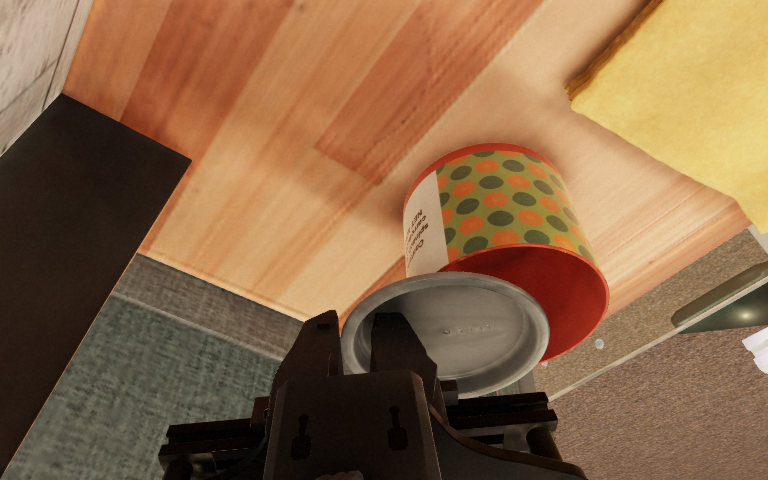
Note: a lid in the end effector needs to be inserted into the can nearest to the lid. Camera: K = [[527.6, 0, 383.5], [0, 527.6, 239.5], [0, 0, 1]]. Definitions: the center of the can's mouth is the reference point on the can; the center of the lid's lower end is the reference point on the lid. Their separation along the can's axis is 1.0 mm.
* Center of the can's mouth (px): (507, 315)
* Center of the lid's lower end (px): (442, 330)
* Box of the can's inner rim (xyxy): [413, 247, 605, 369]
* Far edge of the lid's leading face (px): (453, 376)
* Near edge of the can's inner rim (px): (500, 248)
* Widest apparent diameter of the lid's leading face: 171 px
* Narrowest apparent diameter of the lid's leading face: 105 px
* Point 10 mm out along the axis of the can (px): (513, 341)
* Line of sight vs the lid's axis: 53°
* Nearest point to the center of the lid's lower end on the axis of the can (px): (508, 318)
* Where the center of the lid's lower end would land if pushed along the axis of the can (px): (442, 327)
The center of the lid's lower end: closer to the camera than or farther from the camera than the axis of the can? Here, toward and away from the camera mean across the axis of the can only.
Farther
